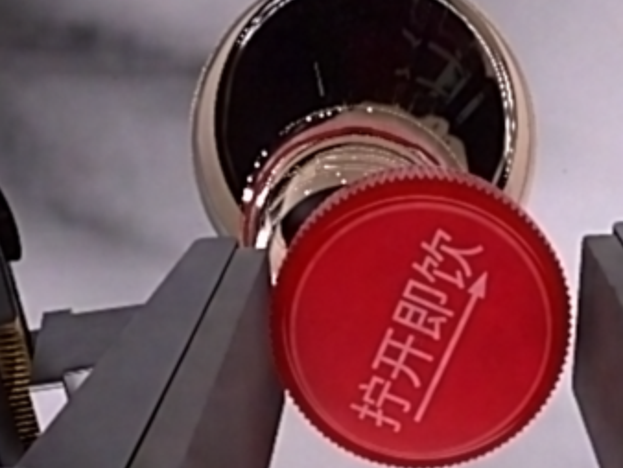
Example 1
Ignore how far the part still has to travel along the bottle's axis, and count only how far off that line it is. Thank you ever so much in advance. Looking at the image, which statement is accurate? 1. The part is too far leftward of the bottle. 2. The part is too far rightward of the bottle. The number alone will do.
2
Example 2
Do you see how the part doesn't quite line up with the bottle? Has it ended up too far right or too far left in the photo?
It's ended up too far right.
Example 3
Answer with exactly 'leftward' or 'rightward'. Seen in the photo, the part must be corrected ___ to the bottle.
leftward
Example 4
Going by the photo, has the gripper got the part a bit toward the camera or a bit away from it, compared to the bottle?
A bit toward the camera, 0.8 mm.
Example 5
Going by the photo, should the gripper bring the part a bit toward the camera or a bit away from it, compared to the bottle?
A bit away from the camera, 0.8 mm.
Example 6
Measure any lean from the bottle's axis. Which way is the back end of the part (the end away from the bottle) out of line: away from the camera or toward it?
Toward it
